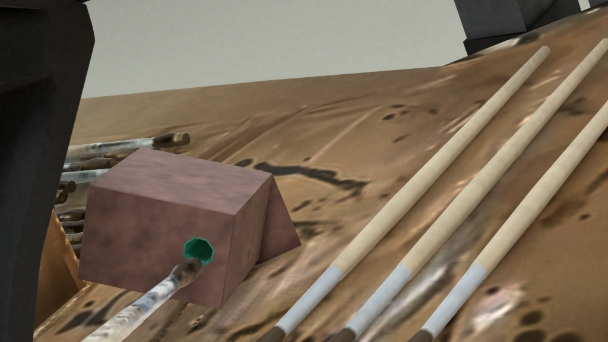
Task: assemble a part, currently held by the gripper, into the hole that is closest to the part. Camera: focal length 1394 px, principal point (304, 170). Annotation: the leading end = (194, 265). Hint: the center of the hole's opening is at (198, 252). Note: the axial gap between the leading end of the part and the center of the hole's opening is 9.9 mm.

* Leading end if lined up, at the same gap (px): (188, 263)
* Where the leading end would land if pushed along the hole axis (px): (204, 254)

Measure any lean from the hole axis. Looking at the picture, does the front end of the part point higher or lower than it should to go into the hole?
lower

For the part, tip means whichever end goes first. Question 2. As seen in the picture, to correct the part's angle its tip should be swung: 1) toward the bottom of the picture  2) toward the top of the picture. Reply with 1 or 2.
2

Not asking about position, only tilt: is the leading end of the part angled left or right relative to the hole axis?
Right

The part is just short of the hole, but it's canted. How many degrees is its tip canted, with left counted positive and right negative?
-3°
